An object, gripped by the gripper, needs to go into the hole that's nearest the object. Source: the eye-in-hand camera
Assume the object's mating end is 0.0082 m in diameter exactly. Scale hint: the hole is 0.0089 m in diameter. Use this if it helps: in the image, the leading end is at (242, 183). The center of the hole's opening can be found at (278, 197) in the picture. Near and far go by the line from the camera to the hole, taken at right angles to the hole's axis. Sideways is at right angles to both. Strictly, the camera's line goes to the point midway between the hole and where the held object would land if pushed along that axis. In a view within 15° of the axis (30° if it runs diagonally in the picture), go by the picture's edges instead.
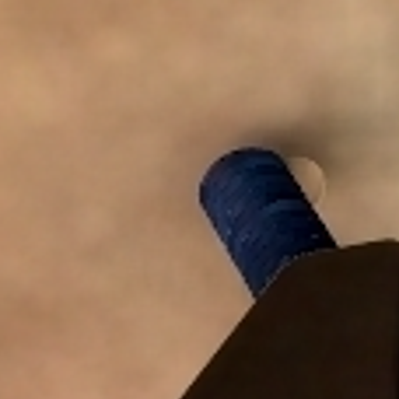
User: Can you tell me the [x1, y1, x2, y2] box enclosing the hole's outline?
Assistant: [231, 158, 323, 235]
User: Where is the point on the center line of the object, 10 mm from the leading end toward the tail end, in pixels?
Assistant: (283, 251)
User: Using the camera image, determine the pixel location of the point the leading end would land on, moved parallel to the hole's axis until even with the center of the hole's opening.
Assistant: (233, 168)
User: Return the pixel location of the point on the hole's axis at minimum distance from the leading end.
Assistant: (286, 211)
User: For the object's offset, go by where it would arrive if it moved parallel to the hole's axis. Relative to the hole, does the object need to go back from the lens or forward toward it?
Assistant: Back from the lens, 6.3 mm.
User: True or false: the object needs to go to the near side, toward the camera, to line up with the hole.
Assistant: False
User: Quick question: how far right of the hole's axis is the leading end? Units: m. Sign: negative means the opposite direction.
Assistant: -0.0021
